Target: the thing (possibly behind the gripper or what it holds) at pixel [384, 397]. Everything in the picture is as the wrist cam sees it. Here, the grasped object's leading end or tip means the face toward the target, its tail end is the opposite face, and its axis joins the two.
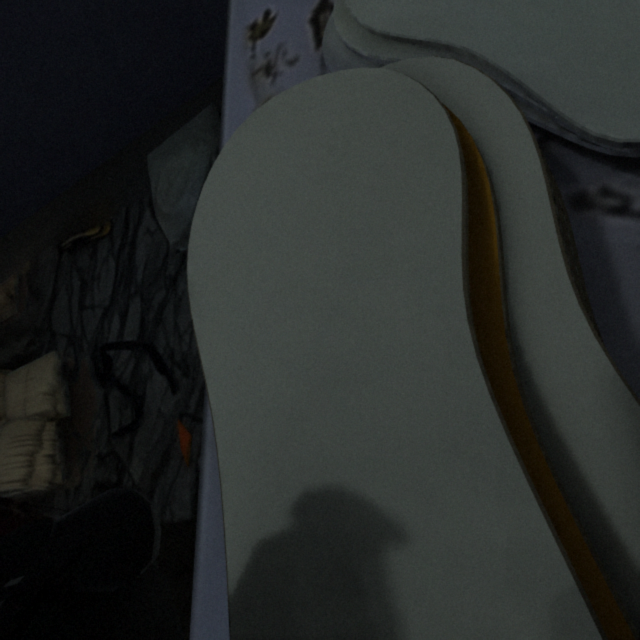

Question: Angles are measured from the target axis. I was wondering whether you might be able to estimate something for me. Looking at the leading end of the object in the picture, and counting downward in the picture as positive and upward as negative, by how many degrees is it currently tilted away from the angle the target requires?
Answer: +13.9°
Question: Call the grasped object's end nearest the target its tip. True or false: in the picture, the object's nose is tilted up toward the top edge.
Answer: False
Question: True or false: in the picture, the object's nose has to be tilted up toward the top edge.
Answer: True
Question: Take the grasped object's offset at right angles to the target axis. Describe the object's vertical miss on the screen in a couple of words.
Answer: Too far up
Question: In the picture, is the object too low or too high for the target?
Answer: It's too high in the picture.
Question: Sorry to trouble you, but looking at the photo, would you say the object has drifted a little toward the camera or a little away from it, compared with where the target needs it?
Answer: away
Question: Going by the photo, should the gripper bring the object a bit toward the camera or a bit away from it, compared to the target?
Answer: A bit toward the camera, 5 mm.
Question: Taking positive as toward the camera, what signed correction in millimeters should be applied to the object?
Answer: +5 mm
